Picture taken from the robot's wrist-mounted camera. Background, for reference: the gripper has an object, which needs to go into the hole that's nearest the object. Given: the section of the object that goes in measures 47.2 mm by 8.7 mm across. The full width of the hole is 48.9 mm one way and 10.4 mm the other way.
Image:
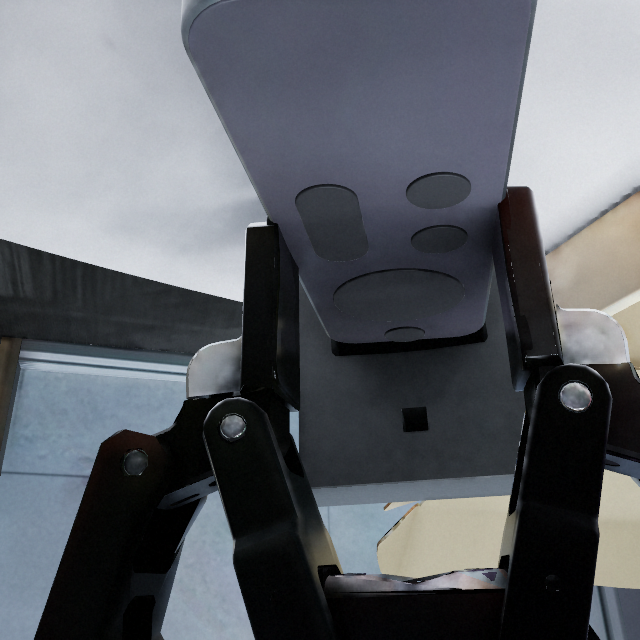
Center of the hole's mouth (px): [407, 336]
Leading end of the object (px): [405, 329]
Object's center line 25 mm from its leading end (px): [400, 299]
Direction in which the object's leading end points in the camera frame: [0.17, 0.35, 0.92]
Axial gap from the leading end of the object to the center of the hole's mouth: 3.9 mm
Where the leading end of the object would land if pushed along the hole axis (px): [406, 334]
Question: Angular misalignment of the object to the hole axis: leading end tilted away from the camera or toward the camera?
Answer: Away
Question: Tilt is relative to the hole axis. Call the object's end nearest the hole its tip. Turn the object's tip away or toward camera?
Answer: toward
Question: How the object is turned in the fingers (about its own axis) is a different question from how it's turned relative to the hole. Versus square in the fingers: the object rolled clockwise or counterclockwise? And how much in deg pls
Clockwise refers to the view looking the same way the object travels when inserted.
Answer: Clockwise, 2°
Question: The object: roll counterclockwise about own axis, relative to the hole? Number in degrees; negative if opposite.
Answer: -2
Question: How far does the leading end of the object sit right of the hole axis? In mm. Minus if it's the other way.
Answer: -0.2
